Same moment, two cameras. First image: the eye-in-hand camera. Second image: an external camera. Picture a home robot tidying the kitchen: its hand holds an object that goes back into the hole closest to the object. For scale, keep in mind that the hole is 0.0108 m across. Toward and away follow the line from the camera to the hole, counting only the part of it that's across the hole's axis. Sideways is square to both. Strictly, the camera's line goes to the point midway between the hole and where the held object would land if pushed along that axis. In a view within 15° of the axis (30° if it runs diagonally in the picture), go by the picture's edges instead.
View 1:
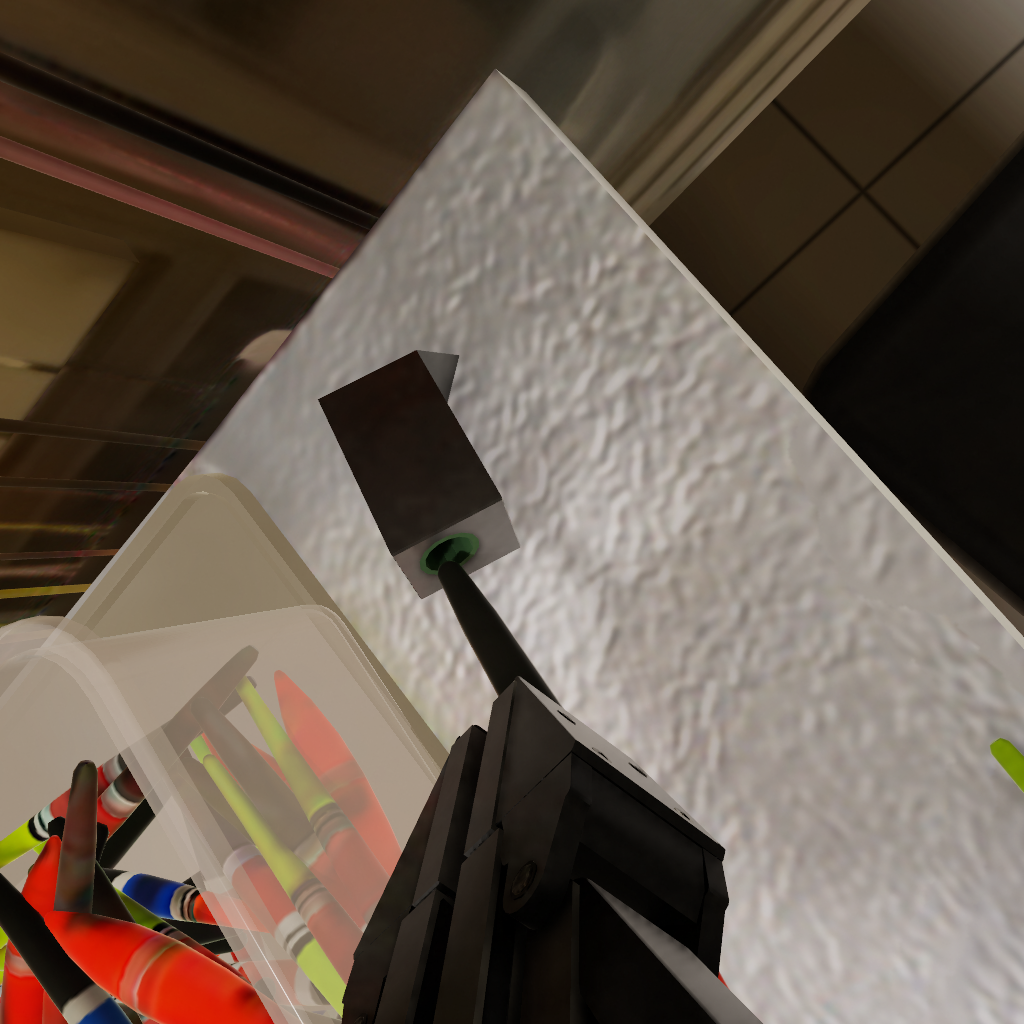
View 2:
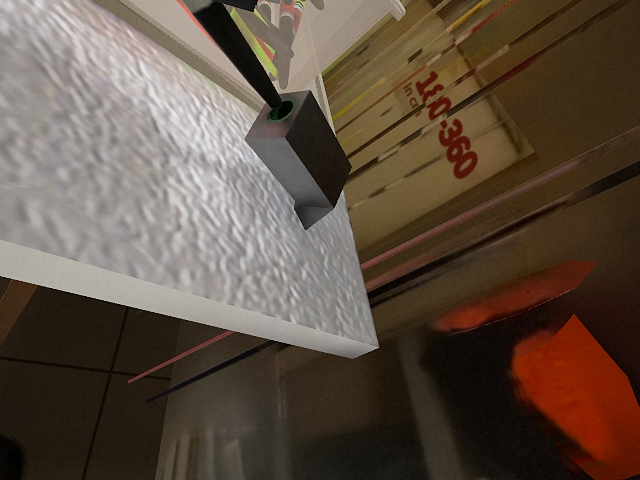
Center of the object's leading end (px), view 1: [445, 565]
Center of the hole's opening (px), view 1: [449, 554]
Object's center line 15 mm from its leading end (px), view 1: [479, 621]
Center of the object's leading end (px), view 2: [277, 105]
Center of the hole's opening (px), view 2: [281, 110]
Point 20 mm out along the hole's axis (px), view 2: [252, 65]
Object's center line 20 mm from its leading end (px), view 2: [247, 63]
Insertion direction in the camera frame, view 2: [0.42, 0.49, 0.76]
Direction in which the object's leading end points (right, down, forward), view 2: [0.44, 0.43, 0.79]
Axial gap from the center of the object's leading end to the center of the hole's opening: 0.8 mm
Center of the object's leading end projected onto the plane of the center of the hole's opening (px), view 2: [278, 107]
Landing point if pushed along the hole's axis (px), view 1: [444, 563]

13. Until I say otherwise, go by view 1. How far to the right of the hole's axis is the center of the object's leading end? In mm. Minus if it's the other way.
-1.8

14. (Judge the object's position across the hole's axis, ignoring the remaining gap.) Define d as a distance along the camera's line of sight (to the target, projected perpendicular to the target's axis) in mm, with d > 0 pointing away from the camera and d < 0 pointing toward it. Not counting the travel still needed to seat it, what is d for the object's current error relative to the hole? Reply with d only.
2.2
